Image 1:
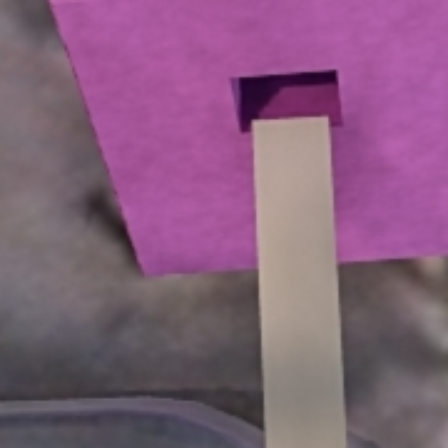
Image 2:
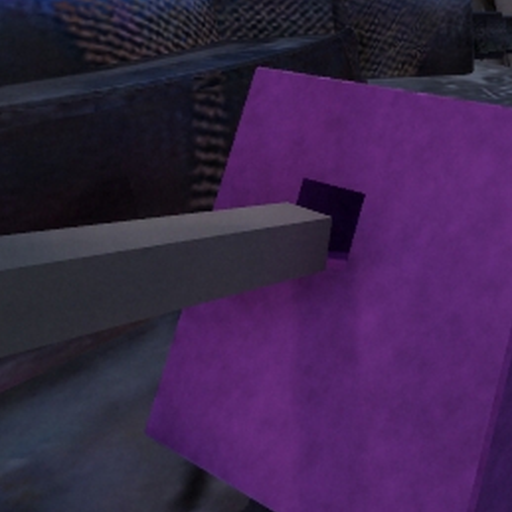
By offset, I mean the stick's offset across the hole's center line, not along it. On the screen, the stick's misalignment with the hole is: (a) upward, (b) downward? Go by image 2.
(b) downward
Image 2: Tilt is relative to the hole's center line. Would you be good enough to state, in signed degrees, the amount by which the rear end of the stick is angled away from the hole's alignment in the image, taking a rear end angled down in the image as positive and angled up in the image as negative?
+12°
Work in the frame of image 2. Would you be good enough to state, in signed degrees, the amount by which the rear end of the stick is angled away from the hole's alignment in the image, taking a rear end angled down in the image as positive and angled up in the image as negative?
+12°
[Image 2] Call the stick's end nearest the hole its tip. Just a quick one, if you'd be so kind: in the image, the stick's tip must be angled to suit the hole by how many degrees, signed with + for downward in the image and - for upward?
+12°
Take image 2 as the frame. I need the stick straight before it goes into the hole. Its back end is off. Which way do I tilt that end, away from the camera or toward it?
Toward the camera.
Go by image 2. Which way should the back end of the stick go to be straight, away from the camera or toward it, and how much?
Toward the camera, 2 degrees.
